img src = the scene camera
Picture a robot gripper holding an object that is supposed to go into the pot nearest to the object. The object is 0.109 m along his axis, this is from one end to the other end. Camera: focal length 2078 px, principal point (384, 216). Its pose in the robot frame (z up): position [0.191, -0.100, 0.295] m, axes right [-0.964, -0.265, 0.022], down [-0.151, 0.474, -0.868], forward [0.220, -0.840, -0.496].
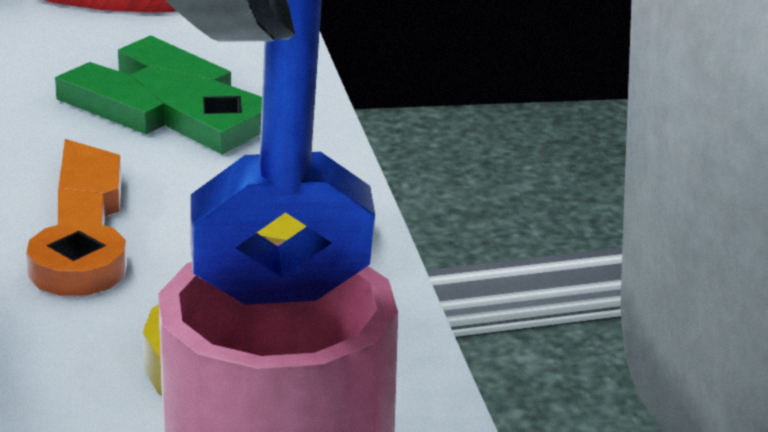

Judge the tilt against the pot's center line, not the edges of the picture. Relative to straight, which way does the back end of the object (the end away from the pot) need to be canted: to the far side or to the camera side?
Far side
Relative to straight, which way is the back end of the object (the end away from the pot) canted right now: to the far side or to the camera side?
Camera side
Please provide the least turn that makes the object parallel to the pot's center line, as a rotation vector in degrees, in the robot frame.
[16, 7, 0]
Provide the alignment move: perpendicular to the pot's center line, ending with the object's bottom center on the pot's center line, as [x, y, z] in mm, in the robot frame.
[0.1, 0.1, 0.0]
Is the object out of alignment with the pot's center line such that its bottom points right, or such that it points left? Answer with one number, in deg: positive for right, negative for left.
-2.1
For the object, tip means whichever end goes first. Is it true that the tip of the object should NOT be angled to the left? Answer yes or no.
yes
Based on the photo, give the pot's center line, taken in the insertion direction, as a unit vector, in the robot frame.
[0.00, 0.00, -1.00]
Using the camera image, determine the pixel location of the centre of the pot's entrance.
(278, 301)
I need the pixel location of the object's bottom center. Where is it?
(278, 288)
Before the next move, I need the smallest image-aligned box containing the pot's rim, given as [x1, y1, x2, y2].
[179, 251, 377, 356]
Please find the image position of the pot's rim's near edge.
(278, 357)
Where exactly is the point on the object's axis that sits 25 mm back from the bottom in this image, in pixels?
(283, 201)
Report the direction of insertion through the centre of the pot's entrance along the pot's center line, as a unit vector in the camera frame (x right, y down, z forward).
[-0.02, 0.87, 0.50]
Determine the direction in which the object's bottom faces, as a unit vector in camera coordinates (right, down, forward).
[-0.07, 0.68, 0.73]
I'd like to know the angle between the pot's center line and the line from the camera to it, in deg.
57.8
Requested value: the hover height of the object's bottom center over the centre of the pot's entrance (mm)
3.1
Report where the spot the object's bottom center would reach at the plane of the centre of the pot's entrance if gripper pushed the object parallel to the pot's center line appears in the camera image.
(278, 301)
